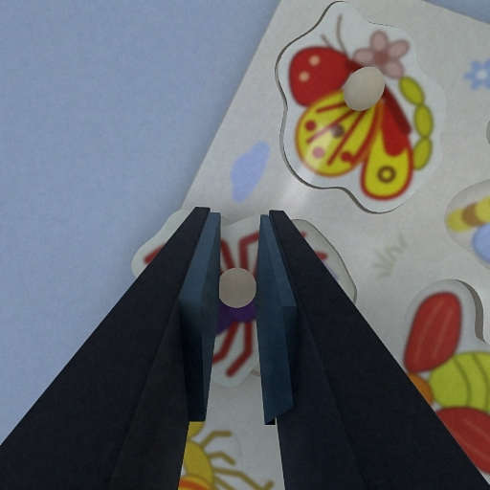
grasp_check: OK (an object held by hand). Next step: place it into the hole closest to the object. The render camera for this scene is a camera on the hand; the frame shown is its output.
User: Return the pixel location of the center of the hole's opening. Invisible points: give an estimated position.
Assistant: (260, 293)
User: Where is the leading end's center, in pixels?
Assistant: (230, 293)
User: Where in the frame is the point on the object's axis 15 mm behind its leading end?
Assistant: (228, 304)
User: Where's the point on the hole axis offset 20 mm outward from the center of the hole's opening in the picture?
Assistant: (255, 306)
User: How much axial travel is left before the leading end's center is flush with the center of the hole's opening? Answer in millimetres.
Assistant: Hard to tell when looking along the axis: probably 0 to 11 mm. A look from the side would settle it.
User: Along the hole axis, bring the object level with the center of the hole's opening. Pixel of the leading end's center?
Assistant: (234, 289)
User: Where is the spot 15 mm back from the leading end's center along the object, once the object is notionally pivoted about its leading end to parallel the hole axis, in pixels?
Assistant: (220, 304)
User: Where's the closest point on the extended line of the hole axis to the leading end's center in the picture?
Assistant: (258, 298)
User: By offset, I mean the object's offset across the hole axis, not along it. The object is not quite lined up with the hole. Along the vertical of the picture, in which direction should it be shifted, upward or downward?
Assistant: Downward
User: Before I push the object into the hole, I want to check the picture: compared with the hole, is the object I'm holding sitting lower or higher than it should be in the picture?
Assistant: higher
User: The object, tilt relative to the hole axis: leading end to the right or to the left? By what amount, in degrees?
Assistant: Left, 10°
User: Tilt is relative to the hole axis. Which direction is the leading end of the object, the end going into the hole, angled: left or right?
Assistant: left
